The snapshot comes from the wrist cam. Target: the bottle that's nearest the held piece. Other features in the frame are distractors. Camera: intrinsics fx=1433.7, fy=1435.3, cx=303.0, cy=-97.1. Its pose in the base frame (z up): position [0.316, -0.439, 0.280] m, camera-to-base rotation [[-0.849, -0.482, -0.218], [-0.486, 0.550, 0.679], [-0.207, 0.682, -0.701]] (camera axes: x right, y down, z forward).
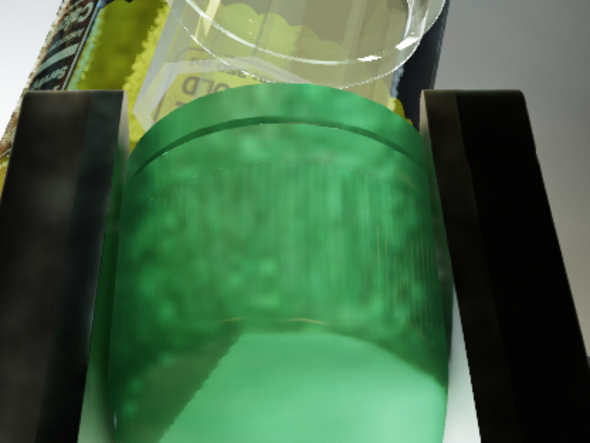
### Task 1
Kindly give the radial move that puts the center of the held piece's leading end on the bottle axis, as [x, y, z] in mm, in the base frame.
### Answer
[2.3, 3.7, 0.0]
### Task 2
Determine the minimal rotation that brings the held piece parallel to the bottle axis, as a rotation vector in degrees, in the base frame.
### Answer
[-10, 9, 0]
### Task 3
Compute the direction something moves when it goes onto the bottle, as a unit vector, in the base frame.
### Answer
[0.00, 0.00, -1.00]
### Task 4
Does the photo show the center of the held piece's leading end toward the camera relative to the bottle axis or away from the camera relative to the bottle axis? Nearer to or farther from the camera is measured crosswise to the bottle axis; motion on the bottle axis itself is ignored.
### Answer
toward
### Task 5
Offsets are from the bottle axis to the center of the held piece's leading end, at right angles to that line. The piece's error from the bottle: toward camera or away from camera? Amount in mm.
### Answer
Toward camera, 2.7 mm.
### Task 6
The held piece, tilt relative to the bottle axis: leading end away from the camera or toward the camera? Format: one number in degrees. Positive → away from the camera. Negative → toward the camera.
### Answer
6
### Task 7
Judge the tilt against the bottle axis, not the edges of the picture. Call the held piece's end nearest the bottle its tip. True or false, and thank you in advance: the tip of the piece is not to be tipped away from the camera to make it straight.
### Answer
True
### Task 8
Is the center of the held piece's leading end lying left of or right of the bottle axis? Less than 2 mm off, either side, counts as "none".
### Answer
right
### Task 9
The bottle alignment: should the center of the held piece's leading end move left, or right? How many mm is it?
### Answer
left, 3.4 mm
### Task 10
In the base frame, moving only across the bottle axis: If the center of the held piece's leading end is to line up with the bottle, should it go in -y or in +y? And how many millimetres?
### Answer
+y, 3.7 mm
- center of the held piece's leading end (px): [281, 188]
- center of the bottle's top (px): [252, 135]
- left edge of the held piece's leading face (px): [123, 171]
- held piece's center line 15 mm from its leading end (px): [282, 361]
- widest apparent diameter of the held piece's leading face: 316 px
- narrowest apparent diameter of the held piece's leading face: 201 px
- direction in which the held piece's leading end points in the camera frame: [-0.02, -0.65, 0.76]
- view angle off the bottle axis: 55°
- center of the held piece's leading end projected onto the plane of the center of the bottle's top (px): [298, 127]
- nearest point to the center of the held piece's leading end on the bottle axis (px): [235, 195]
